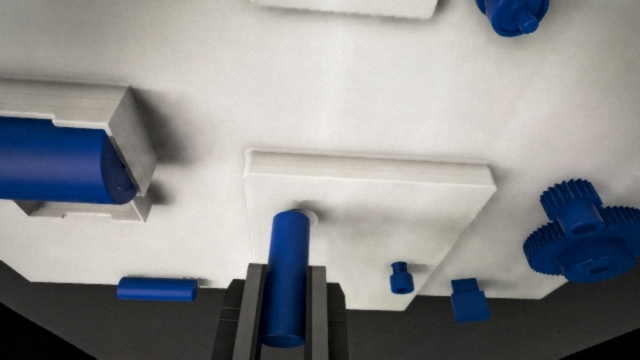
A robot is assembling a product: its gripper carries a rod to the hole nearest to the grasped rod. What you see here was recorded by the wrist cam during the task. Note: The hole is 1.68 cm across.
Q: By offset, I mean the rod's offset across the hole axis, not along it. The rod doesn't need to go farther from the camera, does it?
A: Yes, it does.
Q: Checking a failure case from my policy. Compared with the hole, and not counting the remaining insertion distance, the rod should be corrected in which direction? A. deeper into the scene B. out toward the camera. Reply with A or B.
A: A
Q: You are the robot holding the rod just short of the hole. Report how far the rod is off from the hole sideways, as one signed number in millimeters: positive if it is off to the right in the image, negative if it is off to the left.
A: -3.5 mm
